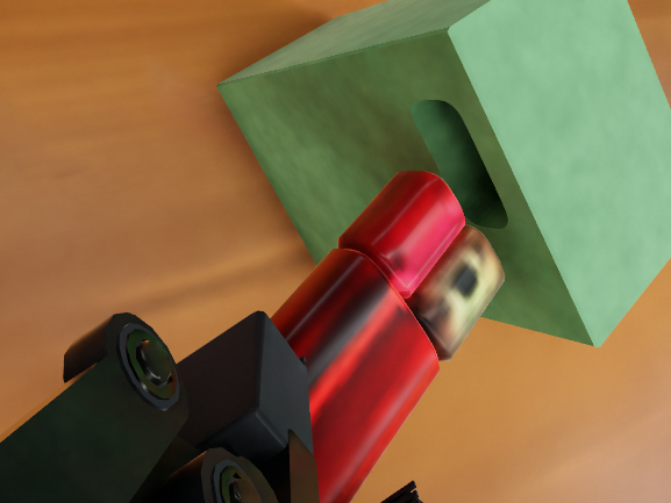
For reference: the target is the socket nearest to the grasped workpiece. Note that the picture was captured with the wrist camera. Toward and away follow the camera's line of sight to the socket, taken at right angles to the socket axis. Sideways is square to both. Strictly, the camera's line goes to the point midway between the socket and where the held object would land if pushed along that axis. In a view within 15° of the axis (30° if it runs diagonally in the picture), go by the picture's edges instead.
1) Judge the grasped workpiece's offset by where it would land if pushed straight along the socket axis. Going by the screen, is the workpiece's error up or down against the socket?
The error is down on the screen.

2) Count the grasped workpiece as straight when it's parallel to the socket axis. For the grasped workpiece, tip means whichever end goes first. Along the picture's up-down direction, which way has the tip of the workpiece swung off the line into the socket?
Upward
